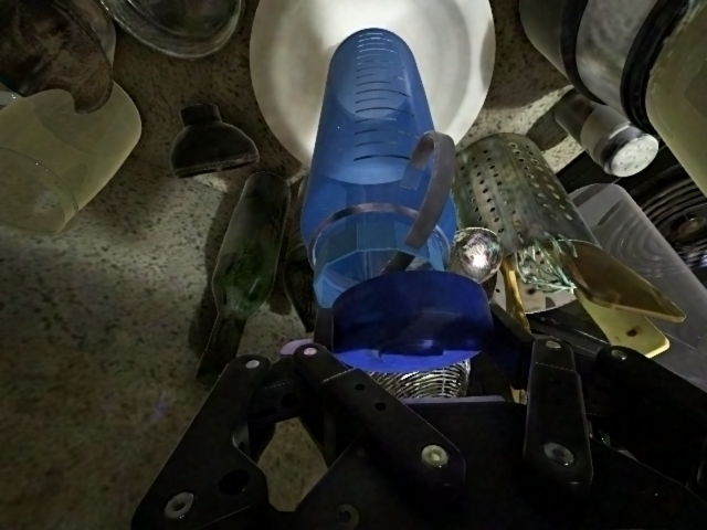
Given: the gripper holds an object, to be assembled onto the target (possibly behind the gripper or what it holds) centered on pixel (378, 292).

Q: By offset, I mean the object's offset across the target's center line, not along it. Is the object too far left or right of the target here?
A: right

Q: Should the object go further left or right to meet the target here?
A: left

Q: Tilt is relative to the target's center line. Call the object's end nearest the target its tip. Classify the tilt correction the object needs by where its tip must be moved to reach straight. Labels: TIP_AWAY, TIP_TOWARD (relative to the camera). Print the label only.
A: TIP_AWAY

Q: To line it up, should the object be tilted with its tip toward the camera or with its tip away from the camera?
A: Tilt it 5° with its tip away from the camera.
